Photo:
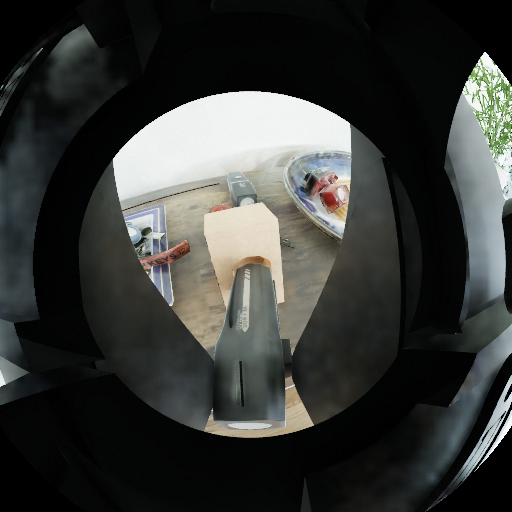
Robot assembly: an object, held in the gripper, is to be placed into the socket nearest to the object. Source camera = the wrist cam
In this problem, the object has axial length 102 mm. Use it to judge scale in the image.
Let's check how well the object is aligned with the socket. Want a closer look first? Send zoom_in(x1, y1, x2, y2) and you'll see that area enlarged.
zoom_in(150, 190, 410, 450)
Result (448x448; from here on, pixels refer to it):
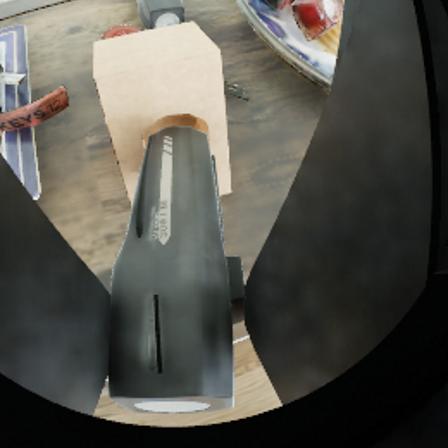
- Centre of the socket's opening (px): [175, 144]
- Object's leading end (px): [178, 149]
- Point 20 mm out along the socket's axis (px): [185, 173]
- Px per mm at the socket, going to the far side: 1.9
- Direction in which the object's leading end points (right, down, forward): [-0.01, -0.57, 0.82]
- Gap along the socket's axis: 0.48 cm
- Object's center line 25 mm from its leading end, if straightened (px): [192, 187]
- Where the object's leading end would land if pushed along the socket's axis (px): [176, 142]
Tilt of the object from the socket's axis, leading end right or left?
Right
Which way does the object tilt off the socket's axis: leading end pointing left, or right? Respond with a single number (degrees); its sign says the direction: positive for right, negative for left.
13
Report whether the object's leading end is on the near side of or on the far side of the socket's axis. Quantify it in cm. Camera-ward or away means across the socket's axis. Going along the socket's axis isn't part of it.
Near side, 0.08 cm
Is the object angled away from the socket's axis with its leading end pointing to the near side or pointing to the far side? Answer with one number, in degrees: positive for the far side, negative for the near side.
-1
